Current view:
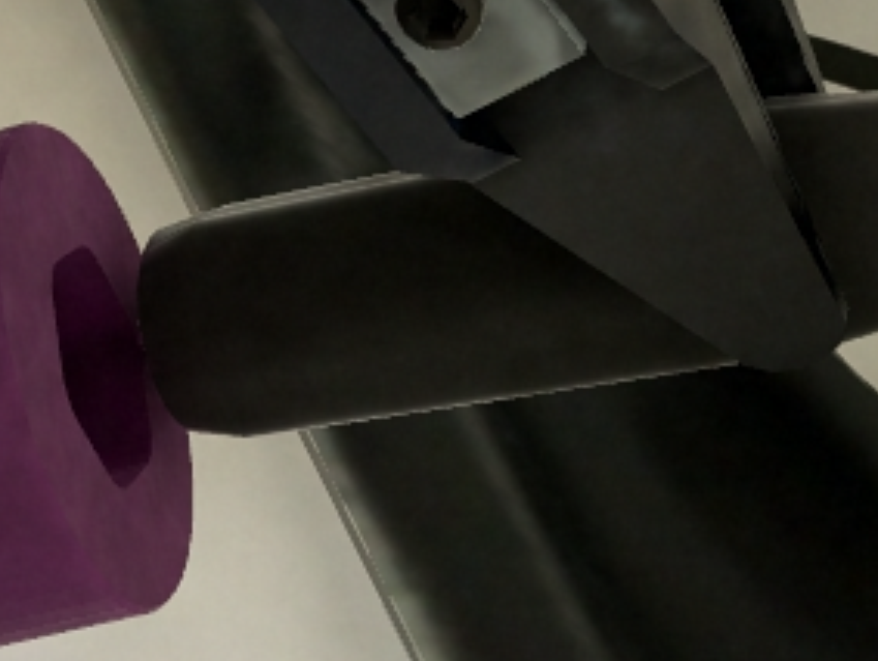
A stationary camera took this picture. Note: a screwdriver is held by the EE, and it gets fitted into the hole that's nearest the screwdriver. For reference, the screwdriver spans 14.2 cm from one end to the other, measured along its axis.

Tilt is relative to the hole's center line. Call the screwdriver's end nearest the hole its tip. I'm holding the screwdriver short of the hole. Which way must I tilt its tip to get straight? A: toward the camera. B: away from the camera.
A

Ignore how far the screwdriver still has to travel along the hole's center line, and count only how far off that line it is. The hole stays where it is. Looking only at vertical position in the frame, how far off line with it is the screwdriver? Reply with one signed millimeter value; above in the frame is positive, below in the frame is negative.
+1.3 mm

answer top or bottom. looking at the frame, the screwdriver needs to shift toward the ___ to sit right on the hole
bottom

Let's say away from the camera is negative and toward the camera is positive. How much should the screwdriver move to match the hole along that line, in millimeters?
+8.5 mm

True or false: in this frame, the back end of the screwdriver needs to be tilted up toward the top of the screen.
True

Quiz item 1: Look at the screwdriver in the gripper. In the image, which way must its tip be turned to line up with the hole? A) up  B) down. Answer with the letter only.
B

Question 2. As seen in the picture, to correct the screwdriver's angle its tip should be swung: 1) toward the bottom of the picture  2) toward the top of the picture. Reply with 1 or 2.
1
